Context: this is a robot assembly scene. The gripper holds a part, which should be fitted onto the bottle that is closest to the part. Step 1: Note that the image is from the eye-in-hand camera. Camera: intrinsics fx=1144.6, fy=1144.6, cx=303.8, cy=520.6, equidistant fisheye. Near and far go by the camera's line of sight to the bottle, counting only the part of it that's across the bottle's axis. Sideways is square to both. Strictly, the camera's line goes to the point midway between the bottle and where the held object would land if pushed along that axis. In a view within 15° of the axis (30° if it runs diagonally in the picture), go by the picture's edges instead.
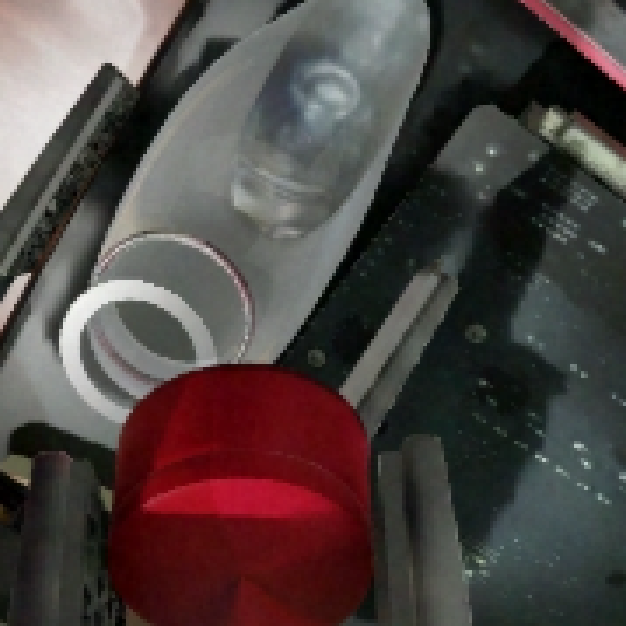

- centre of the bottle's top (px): (137, 356)
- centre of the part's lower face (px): (245, 460)
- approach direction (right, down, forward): [0.19, -0.54, 0.82]
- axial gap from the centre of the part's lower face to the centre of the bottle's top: 34.6 mm
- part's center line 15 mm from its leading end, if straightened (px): (213, 528)
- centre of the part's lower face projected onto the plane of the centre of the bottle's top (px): (300, 341)
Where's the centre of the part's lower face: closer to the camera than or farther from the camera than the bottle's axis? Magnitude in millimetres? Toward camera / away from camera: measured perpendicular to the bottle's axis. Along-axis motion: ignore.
closer, 16.6 mm
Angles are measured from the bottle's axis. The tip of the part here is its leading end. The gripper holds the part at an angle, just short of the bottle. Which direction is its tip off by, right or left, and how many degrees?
Left, 17 degrees
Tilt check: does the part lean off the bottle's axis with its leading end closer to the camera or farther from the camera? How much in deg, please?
closer, 7 degrees
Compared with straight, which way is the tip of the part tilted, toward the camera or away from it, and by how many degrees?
Toward the camera, 7°
